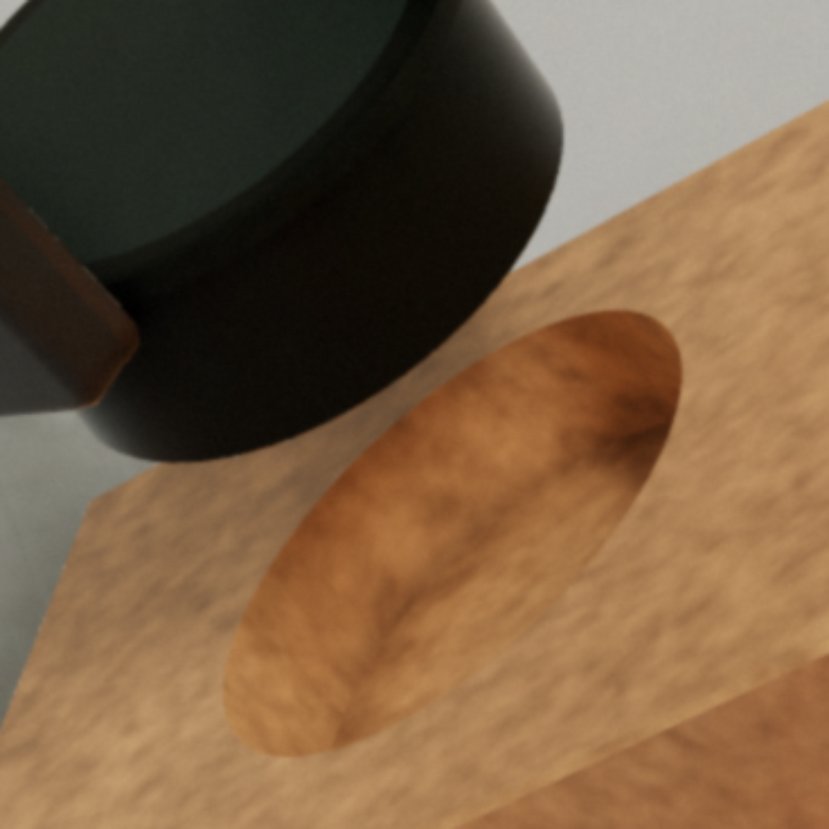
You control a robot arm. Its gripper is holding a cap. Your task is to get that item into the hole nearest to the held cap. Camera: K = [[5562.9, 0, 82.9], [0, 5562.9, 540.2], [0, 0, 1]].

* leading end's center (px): x=311, y=249
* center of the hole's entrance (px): x=447, y=529
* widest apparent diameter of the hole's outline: 592 px
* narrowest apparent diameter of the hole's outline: 239 px
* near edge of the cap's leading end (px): x=419, y=367
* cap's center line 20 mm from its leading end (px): x=174, y=64
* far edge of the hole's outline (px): x=370, y=445
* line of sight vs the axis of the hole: 66 degrees
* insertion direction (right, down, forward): [0.66, 0.66, 0.36]
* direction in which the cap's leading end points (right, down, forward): [0.53, 0.65, 0.54]
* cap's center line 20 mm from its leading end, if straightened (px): x=137, y=67
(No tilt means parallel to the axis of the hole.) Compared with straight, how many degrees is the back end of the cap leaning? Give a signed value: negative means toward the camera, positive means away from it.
-11°
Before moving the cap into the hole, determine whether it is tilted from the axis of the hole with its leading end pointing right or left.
left
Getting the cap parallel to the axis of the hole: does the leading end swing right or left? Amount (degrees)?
right, 6 degrees
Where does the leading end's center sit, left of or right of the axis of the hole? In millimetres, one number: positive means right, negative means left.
7
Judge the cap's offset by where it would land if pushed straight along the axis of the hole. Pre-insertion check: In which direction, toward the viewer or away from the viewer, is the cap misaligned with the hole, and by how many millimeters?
Away from the viewer, 13 mm
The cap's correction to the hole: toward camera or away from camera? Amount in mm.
Toward camera, 13 mm.
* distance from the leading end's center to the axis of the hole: 15 mm
